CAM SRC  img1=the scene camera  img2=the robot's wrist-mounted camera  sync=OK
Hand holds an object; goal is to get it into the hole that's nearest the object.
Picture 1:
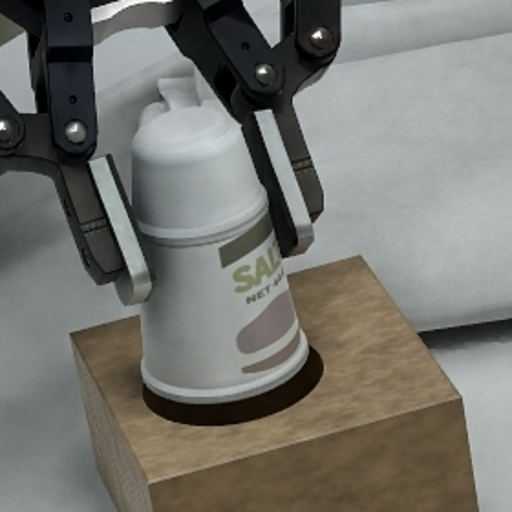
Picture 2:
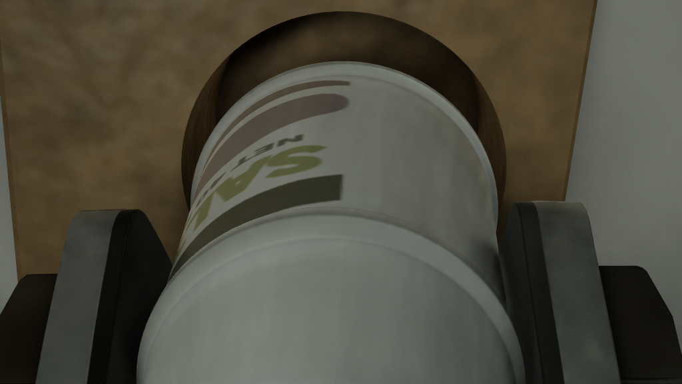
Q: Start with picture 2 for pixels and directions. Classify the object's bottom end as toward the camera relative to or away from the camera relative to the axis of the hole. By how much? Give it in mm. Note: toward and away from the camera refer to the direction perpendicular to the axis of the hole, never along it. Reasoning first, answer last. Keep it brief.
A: Picture 2: leading end at (343,210), hole at (343,176)
Picture 1: leading end at (225,362), hole at (232,378)
Let g be the gap along the axis, d the offset away from picture 2's camera, and s the offset to the right in picture 2
s ≈ 0.4 mm
In picture 2 it looks 5.1 mm out along the axis: 0.33 g + 0.95 d - 0.01 s = 5.1
In picture 1 it looks 4.7 mm out along the axis: 0.88 g + 0.47 d - 0.08 s = 4.7
Solving: g = 3.1 mm, d = 4.3 mm
=> Away, 4.3 mm

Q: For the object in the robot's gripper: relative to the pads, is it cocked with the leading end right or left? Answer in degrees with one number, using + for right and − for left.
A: 0

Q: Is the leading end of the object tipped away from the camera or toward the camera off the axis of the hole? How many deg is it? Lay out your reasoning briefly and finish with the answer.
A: Leading end at (343,210)
30 mm back along its center line: (336,305)
If it were straight, that would be at (338,304)
The difference has a component of 0.9 px away from the camera
At about 7.65 px/mm, that's 0.9 / 7.65 = 0.1 mm
Its rear end leans asin(0.1 / 30) = 0° that way
=> 0 degrees

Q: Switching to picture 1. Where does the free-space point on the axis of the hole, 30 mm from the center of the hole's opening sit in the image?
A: (215,281)

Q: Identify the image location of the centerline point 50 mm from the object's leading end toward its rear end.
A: (196,198)

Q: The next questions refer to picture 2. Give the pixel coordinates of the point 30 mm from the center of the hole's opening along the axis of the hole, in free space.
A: (337,259)

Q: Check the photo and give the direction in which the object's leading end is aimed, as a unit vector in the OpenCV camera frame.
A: [0.03, -0.35, 0.94]

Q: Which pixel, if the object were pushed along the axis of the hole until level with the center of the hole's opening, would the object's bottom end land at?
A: (344,203)

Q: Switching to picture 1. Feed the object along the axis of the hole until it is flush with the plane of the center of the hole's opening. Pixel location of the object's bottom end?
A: (227,372)
